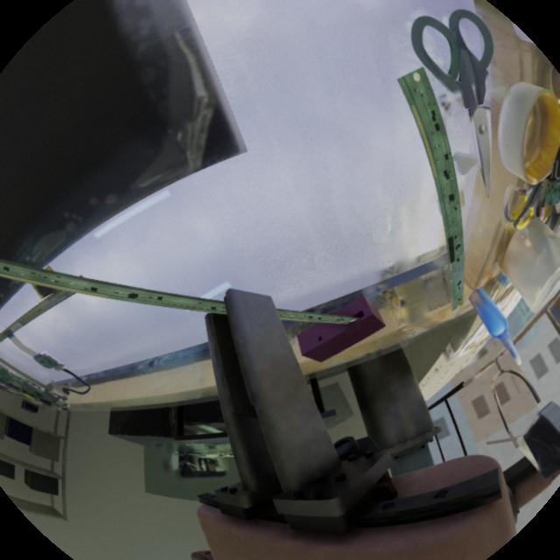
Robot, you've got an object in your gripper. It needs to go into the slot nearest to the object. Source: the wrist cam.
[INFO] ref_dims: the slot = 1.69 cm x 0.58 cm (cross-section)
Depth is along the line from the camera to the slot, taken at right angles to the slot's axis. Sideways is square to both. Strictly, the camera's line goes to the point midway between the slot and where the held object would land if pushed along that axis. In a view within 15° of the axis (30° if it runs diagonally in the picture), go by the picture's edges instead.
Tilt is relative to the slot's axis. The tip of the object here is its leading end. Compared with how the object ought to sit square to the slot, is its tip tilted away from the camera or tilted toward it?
Away from the camera
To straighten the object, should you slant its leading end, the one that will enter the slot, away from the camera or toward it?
toward
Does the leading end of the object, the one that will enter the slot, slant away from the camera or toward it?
away
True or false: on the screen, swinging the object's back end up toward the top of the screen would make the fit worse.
False
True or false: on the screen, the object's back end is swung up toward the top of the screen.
False
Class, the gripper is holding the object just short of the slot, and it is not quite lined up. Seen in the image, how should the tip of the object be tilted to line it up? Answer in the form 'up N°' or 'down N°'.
down 14°
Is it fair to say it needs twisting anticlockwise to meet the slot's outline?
Yes
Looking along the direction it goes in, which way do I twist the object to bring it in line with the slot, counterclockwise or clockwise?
Twist it 11° counterclockwise.
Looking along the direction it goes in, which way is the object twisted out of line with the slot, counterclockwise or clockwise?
It's twisted 11° clockwise out of line.
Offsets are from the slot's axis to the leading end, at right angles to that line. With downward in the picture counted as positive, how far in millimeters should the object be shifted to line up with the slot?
-3 mm
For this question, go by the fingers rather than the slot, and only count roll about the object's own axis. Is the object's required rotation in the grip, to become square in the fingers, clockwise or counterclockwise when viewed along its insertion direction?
Counterclockwise
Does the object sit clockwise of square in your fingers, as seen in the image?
Yes
